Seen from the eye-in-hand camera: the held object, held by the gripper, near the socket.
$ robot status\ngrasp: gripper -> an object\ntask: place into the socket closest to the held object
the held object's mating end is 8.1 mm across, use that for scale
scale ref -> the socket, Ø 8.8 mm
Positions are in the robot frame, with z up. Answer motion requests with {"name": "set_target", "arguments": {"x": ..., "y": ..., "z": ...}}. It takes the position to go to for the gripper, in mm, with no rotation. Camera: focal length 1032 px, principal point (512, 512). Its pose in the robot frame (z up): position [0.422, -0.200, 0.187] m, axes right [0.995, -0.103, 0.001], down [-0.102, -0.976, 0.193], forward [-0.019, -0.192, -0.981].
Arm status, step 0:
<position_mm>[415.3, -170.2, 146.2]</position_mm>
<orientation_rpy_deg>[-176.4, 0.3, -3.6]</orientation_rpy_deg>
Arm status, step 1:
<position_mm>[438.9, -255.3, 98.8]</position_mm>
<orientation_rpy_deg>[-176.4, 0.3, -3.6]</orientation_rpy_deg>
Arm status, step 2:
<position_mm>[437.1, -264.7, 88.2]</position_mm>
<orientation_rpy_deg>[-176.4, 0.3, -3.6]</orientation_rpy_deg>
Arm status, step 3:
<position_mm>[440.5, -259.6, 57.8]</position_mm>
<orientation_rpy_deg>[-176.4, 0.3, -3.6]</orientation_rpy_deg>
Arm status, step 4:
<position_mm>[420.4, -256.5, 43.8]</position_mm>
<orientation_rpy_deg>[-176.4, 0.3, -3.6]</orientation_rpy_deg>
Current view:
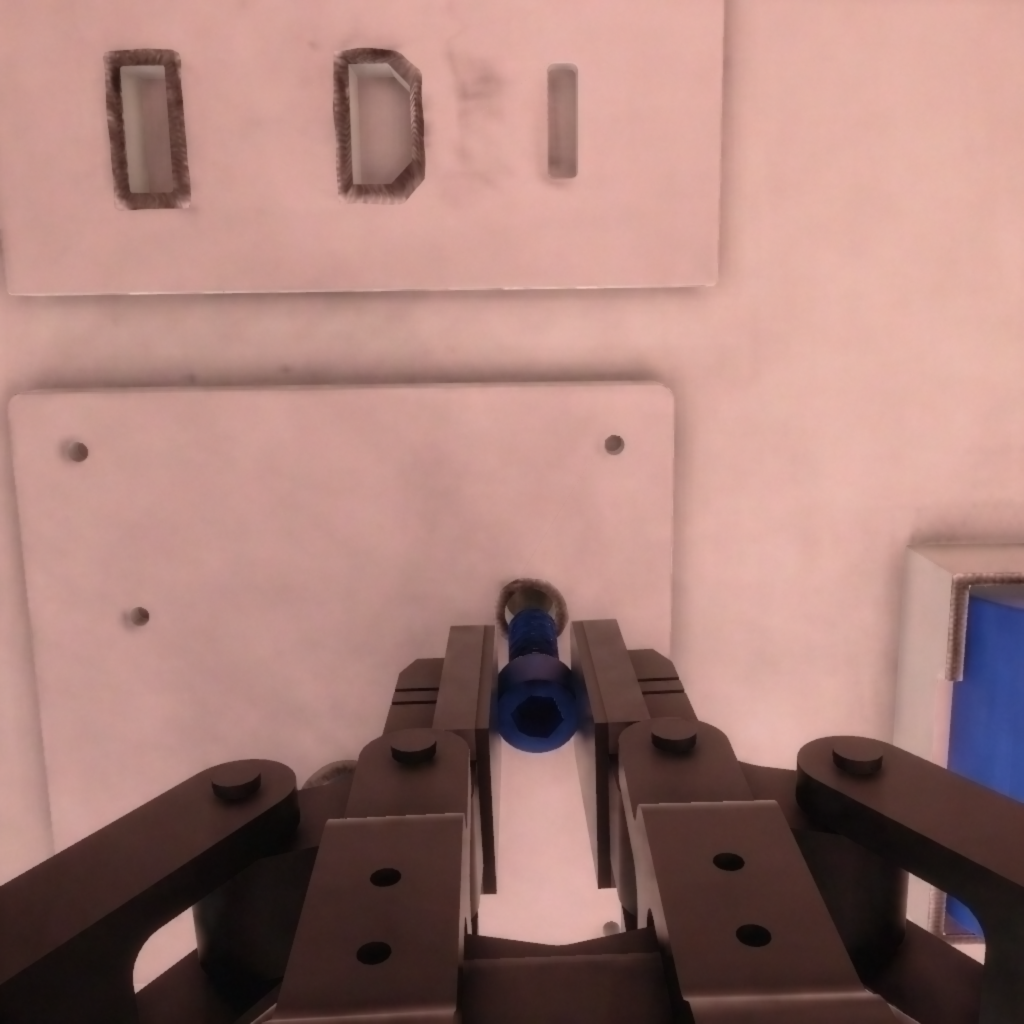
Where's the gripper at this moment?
[420.4, -256.5, 43.8]
